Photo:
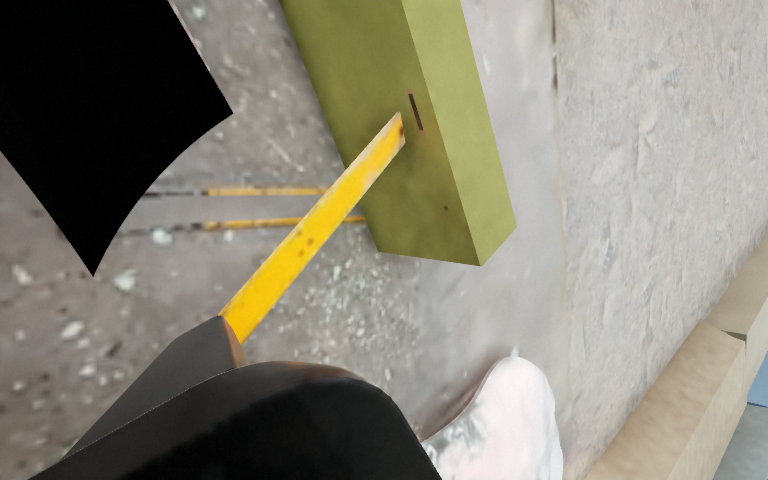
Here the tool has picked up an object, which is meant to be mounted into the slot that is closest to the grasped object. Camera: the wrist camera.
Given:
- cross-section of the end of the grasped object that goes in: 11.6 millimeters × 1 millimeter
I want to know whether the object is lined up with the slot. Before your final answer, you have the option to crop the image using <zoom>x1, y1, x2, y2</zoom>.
<zoom>310, 60, 460, 210</zoom>
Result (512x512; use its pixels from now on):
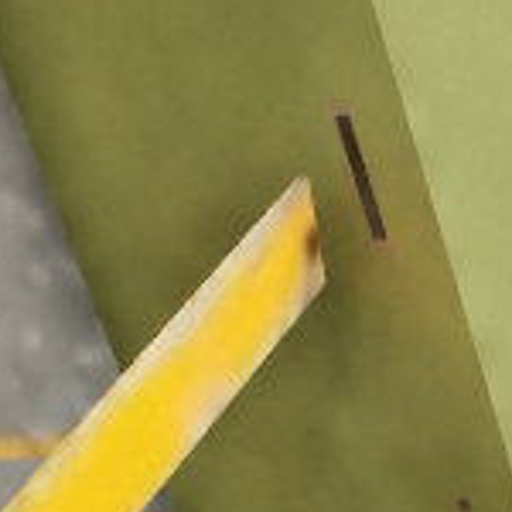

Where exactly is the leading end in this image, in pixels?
[313, 229]

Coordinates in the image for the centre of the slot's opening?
[361, 178]

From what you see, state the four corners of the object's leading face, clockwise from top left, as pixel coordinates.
[299, 173], [309, 174], [327, 282], [317, 281]

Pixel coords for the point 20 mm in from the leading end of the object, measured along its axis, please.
[219, 343]

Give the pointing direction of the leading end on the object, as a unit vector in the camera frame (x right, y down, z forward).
[0.43, -0.63, 0.64]

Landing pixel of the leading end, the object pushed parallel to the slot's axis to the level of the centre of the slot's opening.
[331, 216]

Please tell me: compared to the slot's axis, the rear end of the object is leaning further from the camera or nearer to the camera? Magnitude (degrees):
8 degrees nearer

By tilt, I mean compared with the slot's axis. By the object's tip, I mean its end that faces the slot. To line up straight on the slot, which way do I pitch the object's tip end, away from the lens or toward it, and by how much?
Toward the lens, 8°

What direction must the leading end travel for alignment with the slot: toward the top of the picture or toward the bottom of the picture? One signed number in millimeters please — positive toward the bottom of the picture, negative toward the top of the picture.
-1.2

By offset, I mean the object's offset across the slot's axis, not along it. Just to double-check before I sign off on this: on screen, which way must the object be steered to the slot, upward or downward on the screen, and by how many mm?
Upward, 1.2 mm

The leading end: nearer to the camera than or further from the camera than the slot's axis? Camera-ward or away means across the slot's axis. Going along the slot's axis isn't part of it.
Further

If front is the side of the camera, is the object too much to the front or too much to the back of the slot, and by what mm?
Too much to the back, 5.9 mm.

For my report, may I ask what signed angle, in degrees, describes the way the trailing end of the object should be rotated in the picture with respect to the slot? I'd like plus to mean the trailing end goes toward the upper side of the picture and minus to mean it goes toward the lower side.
+9°

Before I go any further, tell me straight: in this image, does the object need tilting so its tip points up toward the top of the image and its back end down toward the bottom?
No

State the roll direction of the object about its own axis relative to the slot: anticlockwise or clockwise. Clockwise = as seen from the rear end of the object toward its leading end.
Clockwise

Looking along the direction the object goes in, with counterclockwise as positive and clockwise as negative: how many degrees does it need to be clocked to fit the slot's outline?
14°

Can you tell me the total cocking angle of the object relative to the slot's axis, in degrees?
12
